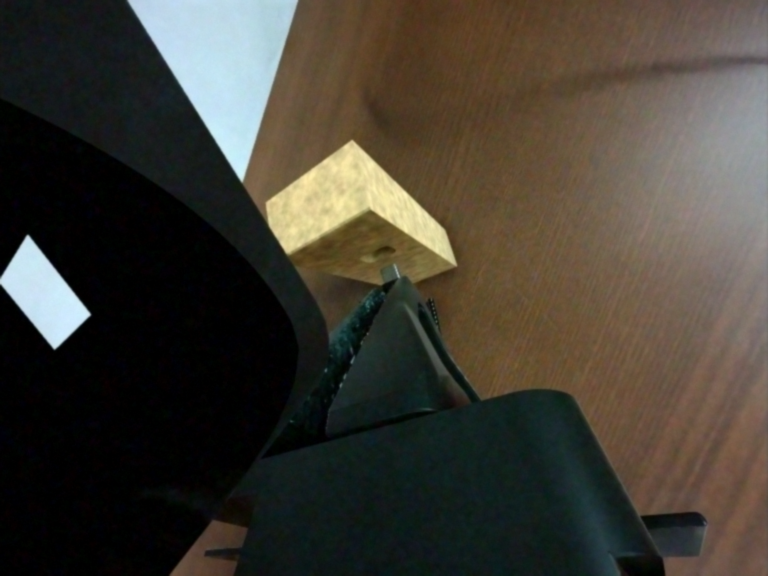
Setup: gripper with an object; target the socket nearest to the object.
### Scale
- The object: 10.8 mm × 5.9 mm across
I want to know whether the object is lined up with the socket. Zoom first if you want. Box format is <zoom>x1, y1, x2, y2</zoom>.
<zoom>340, 200, 440, 300</zoom>
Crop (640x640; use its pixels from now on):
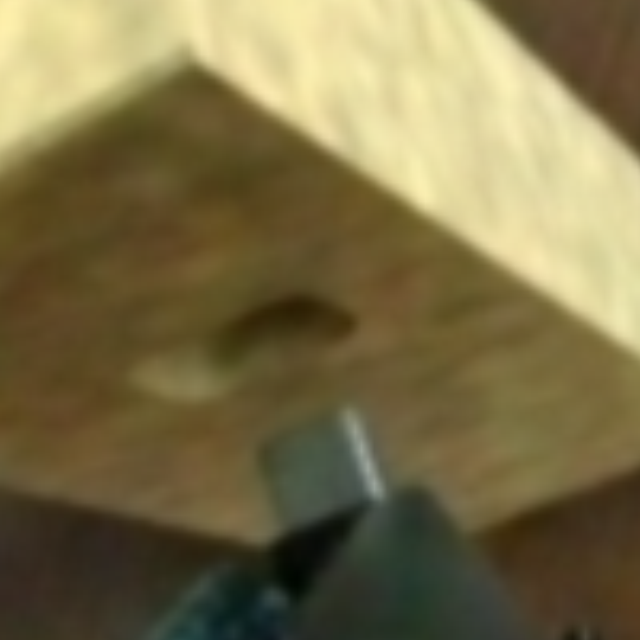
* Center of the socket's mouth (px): [243, 351]
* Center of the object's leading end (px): [306, 429]
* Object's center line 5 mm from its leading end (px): [329, 491]
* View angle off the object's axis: 69 deg
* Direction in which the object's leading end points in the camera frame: [-0.32, -0.90, 0.30]
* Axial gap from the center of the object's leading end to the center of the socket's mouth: 7.2 mm
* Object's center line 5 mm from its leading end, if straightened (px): [323, 494]
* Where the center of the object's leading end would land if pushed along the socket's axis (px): [282, 338]
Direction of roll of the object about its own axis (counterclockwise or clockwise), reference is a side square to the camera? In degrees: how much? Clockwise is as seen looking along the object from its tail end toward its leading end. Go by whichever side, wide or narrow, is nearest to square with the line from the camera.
Counterclockwise, 7 deg
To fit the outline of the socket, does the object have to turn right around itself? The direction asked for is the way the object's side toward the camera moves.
No
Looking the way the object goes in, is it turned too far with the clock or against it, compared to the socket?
With it
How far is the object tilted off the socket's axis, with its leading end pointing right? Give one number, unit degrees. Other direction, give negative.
-5
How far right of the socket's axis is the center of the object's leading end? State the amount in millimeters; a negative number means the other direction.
2.9
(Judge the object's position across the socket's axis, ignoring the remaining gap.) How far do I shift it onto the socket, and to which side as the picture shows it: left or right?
2.9 mm to the left
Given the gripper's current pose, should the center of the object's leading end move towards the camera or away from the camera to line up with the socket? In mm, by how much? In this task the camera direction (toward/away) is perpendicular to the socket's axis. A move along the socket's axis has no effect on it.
Away, 0.5 mm
